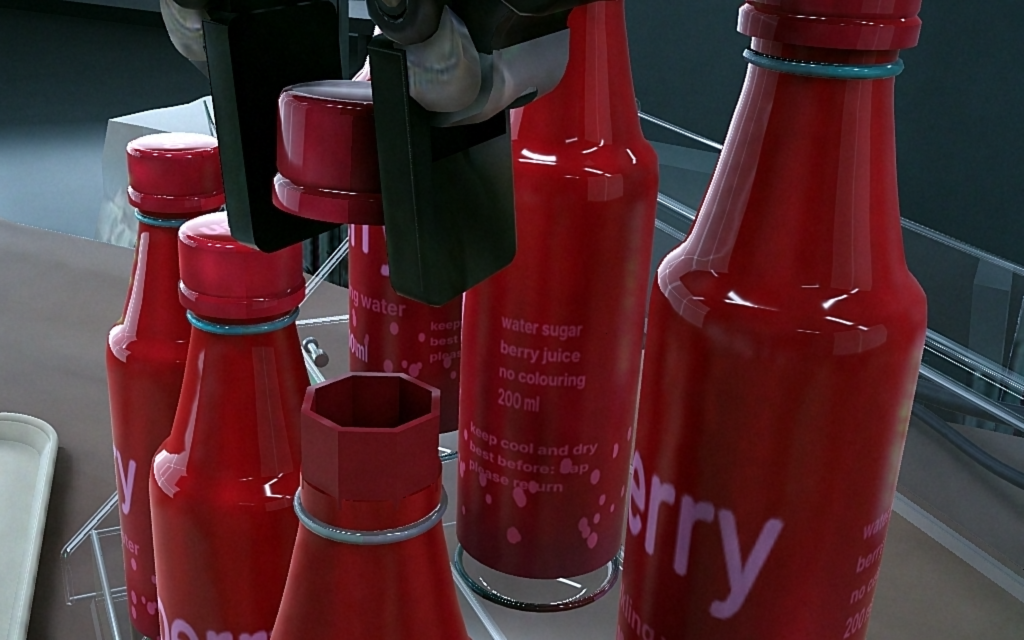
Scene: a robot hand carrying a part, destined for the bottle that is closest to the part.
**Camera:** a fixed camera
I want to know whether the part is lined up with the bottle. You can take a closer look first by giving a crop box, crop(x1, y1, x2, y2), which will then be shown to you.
crop(90, 0, 630, 540)
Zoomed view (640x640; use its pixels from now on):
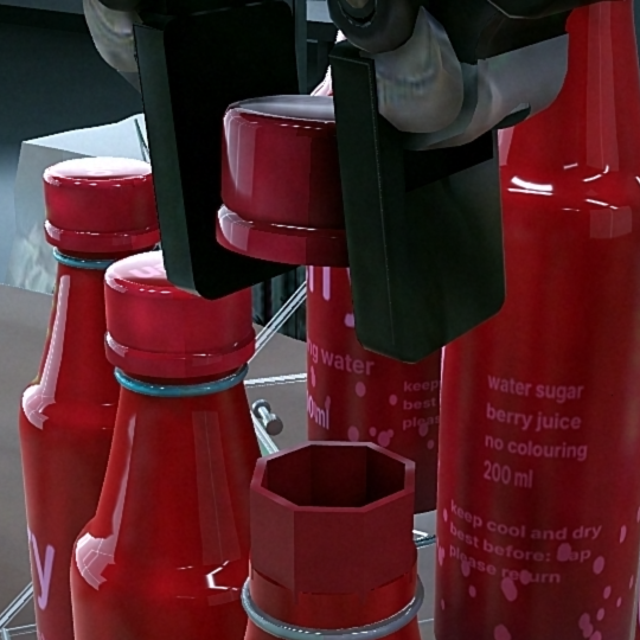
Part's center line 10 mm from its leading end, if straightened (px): [329, 166]
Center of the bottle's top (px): [334, 474]
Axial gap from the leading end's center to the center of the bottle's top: 33 mm
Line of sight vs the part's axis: 78°
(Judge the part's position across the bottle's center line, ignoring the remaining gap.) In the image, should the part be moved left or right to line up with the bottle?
Right
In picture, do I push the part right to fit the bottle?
Yes
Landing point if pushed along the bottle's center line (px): [328, 469]
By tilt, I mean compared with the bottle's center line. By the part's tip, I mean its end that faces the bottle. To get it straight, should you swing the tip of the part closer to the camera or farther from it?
farther
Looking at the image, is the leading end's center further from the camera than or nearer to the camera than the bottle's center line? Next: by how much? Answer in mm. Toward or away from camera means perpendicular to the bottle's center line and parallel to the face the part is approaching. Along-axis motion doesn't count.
2 mm further
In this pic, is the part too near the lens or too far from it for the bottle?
Too far
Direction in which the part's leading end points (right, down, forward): [-0.07, 0.95, 0.30]
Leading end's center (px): [329, 241]
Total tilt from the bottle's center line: 4°
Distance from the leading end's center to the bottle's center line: 2 mm
